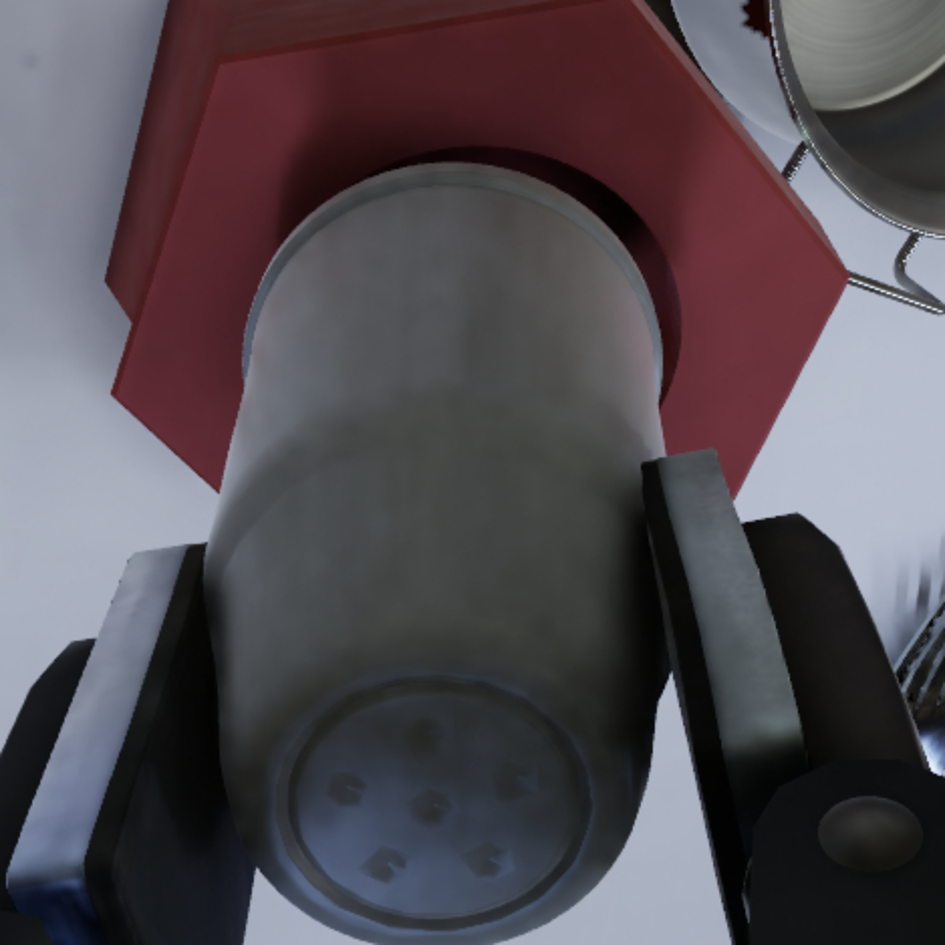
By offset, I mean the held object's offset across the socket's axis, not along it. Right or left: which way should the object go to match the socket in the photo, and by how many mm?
Right, 2.7 mm
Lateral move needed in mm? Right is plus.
2.7 mm
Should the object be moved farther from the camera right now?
Yes
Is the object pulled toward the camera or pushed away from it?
pulled
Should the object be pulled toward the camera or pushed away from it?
pushed
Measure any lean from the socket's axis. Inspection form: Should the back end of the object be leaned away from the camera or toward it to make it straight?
The back end should be leaned 4° away from the camera.
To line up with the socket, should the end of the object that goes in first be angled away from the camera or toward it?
toward
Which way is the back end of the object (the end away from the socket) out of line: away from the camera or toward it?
Toward it
